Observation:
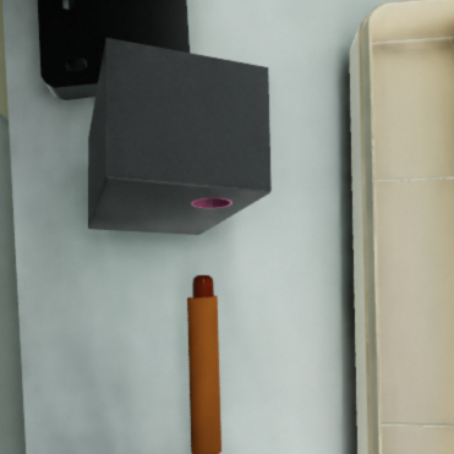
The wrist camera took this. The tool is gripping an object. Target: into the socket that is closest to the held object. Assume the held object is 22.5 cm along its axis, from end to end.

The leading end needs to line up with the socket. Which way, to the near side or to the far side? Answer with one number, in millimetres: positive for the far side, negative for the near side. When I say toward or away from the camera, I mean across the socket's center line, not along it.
-3.6
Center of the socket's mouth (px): (211, 203)
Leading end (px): (202, 275)
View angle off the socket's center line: 73.1 degrees
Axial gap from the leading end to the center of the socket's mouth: 23.4 mm
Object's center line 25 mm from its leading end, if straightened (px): (203, 349)
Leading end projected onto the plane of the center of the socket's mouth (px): (201, 206)
